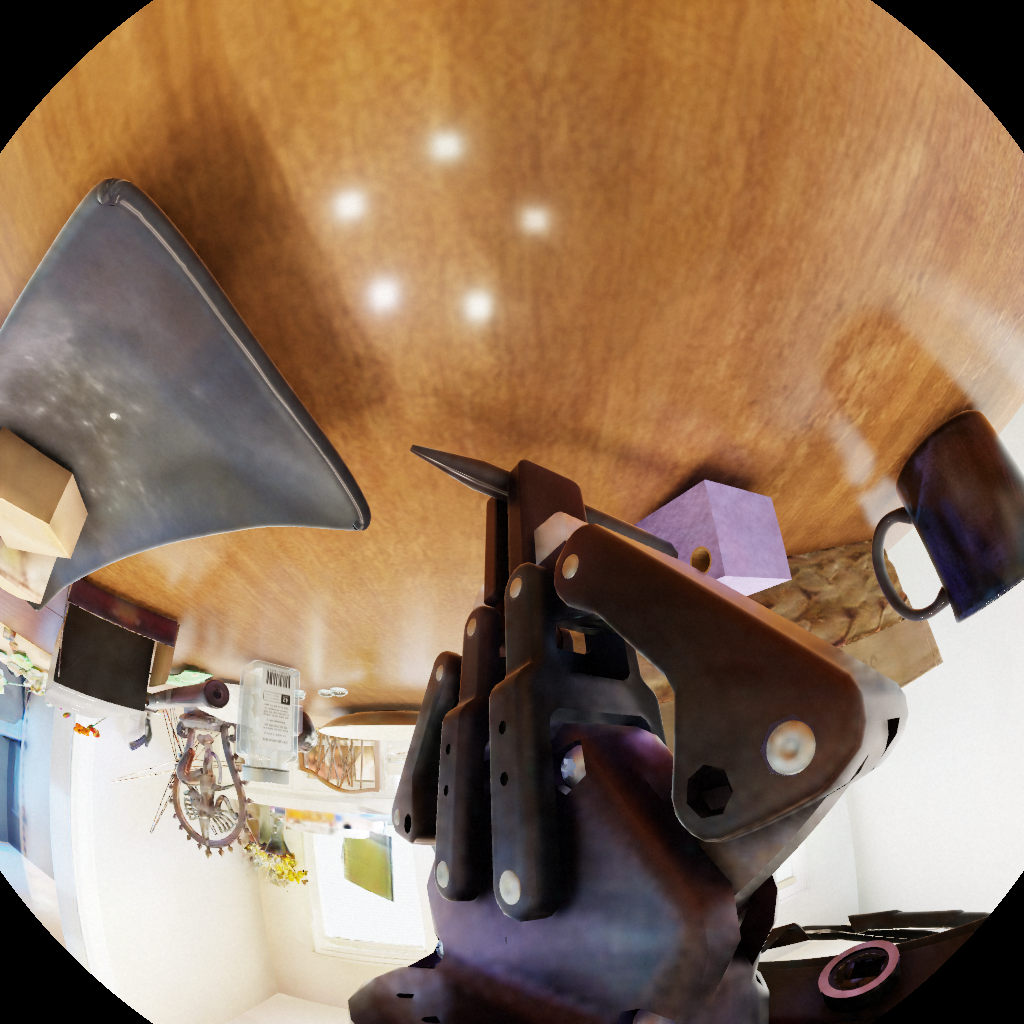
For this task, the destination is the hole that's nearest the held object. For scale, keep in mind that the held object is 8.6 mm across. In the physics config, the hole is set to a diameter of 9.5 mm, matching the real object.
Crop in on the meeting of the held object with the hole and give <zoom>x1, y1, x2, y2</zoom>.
<zoom>620, 500, 750, 630</zoom>
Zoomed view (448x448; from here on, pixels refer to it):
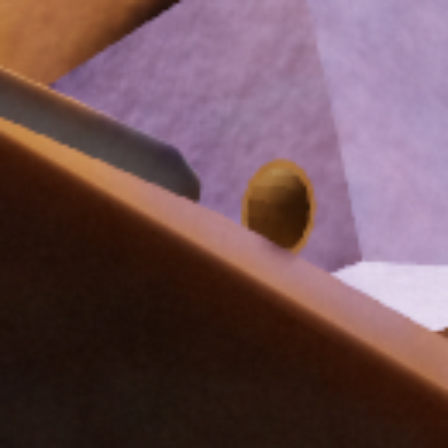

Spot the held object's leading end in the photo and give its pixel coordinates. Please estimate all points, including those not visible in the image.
x=183, y=193

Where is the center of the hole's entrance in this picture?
x=277, y=211

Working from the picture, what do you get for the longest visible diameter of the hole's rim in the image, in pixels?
89 px

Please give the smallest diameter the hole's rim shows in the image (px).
62 px

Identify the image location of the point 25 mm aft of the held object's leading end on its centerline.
x=20, y=124

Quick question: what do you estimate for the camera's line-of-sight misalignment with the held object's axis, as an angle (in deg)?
44.6°

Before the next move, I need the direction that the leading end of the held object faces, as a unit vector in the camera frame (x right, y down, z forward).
[0.86, 0.33, 0.40]

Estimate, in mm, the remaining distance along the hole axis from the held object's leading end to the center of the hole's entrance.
8.1 mm

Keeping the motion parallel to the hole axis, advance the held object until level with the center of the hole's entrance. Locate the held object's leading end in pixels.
x=234, y=198

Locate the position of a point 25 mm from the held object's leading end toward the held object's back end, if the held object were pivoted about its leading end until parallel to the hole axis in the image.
x=2, y=175

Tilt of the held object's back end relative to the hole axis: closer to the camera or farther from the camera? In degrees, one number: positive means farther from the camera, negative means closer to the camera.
-3.3

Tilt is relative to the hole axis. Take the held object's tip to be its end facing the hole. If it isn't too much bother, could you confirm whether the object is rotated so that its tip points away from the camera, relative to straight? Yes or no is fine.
Yes

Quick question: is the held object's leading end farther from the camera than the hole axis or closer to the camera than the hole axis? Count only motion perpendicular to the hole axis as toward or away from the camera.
Farther

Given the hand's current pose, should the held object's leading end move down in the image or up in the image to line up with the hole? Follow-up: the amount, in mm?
Down, 1.0 mm

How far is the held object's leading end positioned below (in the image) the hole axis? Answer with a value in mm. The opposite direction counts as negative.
-1.0

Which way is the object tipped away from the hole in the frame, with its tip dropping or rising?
dropping

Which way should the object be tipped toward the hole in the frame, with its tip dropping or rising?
rising
